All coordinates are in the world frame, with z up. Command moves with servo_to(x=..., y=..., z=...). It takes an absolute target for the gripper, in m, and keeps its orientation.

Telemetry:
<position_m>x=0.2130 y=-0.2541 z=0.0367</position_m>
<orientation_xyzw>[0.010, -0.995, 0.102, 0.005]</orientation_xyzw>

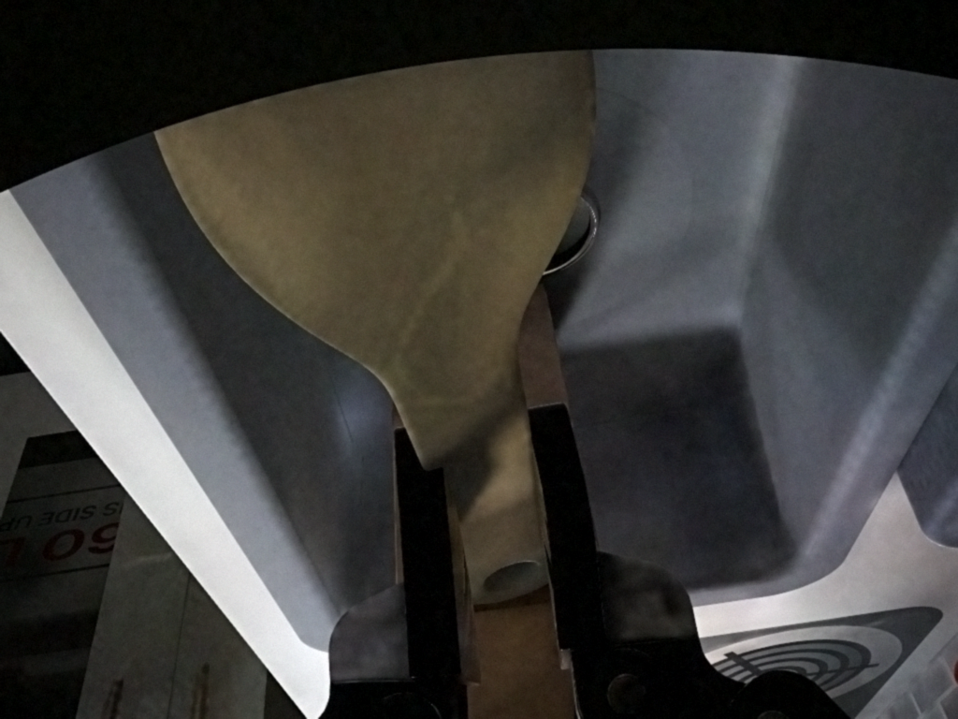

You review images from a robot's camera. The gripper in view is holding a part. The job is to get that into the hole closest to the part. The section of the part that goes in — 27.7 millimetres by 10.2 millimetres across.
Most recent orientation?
[0.010, -0.995, 0.102, 0.005]
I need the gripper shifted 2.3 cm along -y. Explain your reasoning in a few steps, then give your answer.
Now at x=0.2130 y=-0.2541 z=0.0367
Move by x=0.0000 y=-0.0230 z=0.0000
x: 0.2130 + 0.0000 = 0.2130
y: -0.2541 - 0.0230 = -0.2771
z: 0.0367 + 0.0000 = 0.0367
=> servo_to(x=0.2130, y=-0.2771, z=0.0367)
